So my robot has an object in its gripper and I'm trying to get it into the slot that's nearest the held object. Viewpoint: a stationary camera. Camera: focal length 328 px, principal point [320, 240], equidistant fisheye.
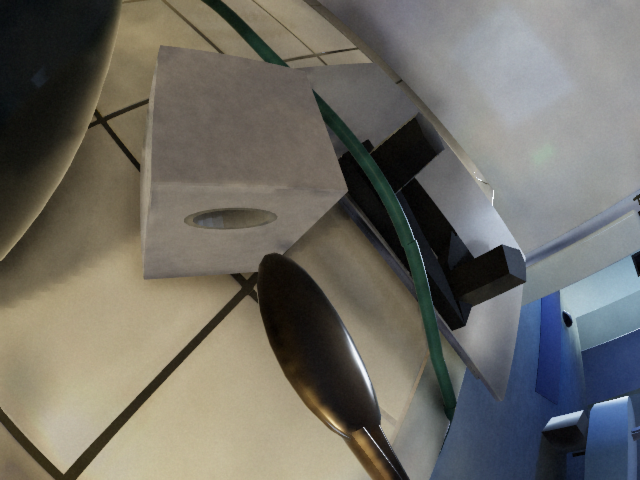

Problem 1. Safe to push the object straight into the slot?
No. Swing the object's rear end 8° left and 16° to the far side, pivoting on its leading end. Shift the object 9 mm left and 8 mm to the near side. Then guide it straight in.
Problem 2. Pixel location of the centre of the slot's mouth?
[232, 219]
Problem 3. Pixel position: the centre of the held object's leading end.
[271, 253]
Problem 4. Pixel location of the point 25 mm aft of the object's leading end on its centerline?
[304, 325]
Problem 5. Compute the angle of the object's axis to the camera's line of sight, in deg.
55°
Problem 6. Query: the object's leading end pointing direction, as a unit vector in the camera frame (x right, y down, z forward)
[-0.41, -0.73, 0.55]
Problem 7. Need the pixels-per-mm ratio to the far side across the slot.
1.6
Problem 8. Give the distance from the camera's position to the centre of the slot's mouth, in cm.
9.4 cm
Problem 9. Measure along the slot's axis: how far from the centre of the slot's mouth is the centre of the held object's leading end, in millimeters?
10 mm
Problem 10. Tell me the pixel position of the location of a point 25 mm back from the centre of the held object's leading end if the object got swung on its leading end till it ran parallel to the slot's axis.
[291, 335]
